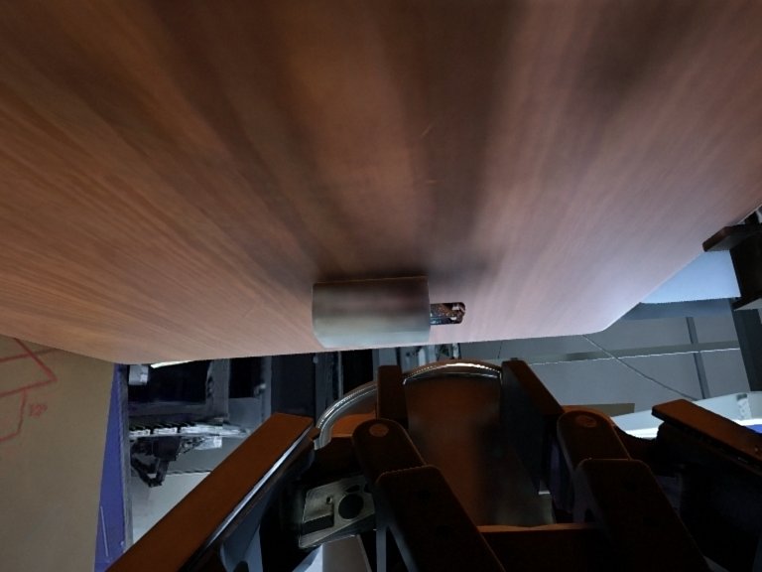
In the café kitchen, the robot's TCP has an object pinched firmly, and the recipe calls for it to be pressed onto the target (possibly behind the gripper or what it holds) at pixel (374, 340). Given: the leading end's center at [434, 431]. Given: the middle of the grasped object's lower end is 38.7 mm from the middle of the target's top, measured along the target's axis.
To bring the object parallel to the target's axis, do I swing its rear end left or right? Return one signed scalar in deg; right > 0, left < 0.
-2

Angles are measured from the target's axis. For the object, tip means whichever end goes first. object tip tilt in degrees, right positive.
-2

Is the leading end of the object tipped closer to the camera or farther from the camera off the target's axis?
Farther
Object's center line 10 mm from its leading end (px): [437, 455]
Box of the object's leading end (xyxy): [314, 363, 555, 479]
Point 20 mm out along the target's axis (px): [376, 387]
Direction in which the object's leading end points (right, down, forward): [-0.06, -0.75, 0.66]
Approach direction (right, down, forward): [-0.04, -0.96, 0.29]
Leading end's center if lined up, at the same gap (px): [377, 434]
